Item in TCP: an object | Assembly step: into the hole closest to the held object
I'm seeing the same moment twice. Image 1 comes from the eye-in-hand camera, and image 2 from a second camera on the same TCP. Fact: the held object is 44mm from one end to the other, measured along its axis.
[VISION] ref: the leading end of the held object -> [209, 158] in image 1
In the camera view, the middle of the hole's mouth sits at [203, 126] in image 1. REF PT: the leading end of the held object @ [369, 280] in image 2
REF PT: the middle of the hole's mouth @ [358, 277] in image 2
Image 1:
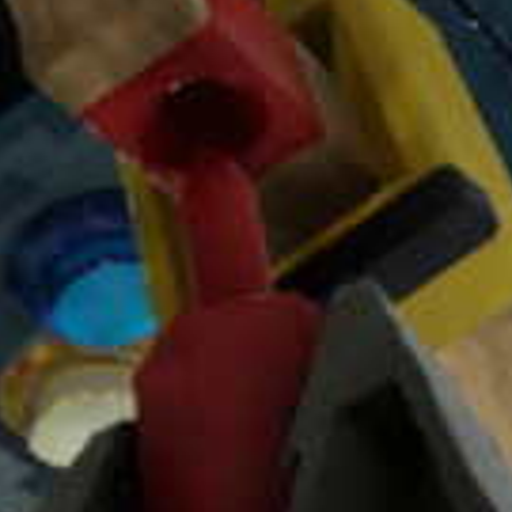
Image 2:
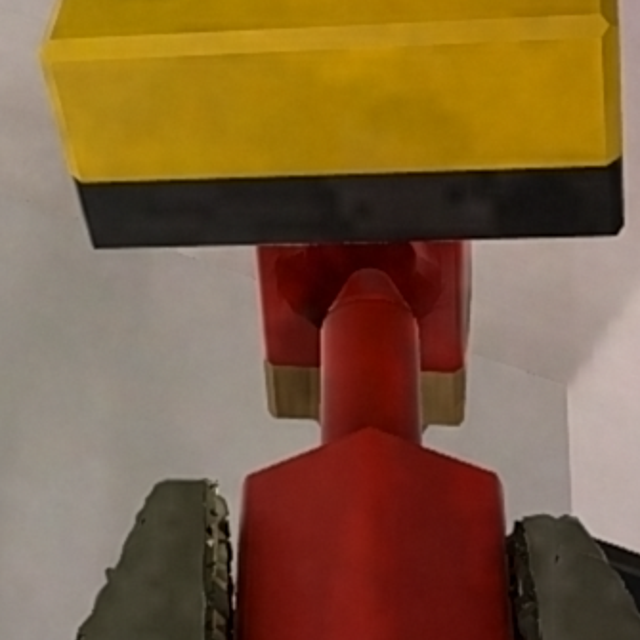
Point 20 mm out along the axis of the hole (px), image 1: [250, 290]
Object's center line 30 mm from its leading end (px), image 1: [257, 438]
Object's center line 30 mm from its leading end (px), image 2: [373, 611]
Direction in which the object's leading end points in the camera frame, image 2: [0.05, -0.68, 0.73]
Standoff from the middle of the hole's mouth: 2.2 mm
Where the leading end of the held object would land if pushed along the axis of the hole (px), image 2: [371, 260]
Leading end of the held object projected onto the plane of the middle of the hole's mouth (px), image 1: [205, 141]

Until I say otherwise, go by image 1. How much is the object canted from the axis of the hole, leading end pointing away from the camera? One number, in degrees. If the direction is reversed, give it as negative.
-1

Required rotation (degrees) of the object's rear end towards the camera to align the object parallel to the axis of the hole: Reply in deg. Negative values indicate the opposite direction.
1

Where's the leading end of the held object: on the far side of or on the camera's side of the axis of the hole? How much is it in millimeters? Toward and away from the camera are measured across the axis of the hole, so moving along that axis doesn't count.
Far side, 2.1 mm

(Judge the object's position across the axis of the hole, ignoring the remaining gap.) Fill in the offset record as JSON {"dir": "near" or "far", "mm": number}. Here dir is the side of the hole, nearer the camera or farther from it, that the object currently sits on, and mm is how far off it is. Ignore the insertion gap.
{"dir": "far", "mm": 2.1}

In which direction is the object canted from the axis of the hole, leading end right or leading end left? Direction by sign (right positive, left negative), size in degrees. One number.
5

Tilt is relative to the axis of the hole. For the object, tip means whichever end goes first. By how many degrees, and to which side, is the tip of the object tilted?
5° to the right

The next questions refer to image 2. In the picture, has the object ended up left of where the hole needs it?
No

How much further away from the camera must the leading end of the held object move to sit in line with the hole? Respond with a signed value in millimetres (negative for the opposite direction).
1.9

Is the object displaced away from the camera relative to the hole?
No
